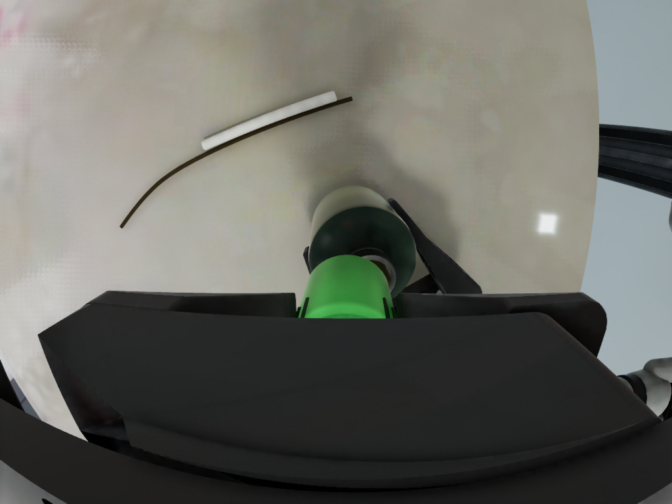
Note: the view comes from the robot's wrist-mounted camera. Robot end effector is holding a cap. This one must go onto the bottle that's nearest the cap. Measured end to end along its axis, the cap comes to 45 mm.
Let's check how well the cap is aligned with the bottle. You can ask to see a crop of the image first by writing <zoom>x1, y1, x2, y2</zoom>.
<zoom>260, 220, 430, 390</zoom>
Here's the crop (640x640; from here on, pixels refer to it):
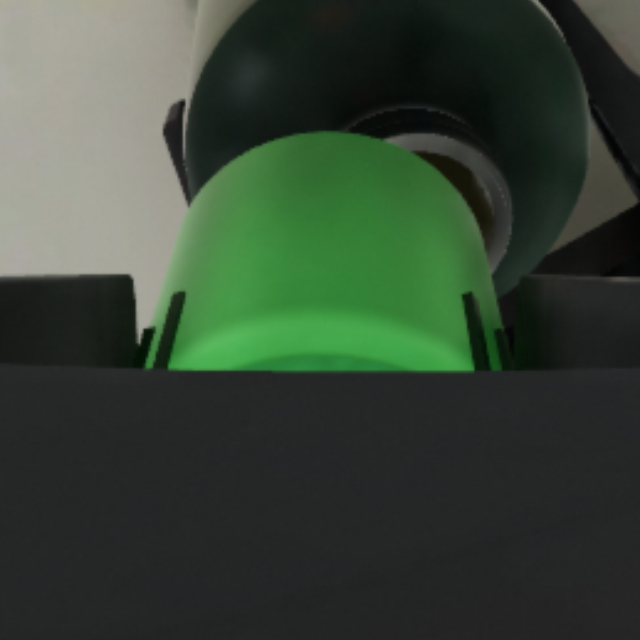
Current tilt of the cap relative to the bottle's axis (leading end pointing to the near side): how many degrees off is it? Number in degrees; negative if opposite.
-1
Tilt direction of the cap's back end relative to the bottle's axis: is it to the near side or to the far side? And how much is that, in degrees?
1° to the near side
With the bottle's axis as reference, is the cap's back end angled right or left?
Left
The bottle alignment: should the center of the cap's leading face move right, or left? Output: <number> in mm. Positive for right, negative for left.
11.4
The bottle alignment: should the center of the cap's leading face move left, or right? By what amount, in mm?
11.4 mm right
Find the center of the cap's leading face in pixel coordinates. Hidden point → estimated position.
(329, 278)
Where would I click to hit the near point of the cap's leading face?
(293, 133)
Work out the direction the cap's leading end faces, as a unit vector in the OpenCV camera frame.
[0.05, -0.34, 0.94]
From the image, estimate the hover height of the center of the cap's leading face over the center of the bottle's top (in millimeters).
12.3
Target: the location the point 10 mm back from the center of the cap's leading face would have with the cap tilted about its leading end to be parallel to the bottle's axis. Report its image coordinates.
(335, 320)
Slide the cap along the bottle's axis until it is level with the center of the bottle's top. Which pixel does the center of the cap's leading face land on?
(322, 232)
